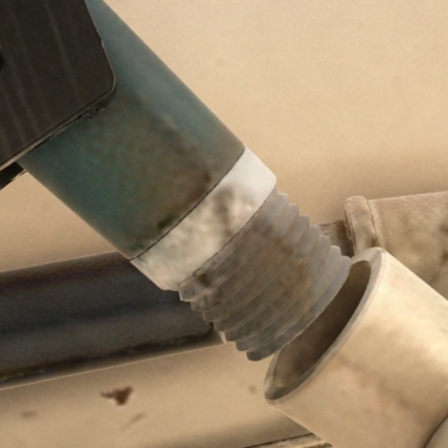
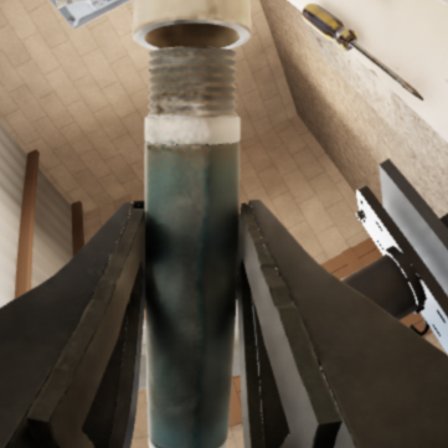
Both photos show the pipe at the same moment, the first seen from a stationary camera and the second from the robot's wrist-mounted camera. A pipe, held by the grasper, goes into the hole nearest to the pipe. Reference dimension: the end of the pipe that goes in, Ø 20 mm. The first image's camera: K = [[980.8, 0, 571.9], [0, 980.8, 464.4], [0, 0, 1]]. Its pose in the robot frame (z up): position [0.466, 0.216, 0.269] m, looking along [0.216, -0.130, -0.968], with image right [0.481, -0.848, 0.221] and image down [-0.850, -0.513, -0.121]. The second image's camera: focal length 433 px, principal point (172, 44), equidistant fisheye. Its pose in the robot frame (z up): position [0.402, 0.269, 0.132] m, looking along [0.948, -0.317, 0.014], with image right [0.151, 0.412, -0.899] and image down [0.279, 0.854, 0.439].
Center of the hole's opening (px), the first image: (321, 322)
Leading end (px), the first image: (300, 309)
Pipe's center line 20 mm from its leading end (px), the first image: (186, 201)
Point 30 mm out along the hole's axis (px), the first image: (127, 181)
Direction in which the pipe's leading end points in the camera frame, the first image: [0.60, 0.62, 0.51]
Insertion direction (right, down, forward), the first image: [0.68, 0.52, 0.52]
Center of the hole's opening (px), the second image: (192, 38)
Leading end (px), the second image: (192, 52)
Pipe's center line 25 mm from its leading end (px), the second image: (192, 163)
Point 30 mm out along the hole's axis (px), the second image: (193, 171)
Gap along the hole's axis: 3.4 mm
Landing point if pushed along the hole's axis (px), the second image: (192, 38)
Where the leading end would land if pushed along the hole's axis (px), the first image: (320, 323)
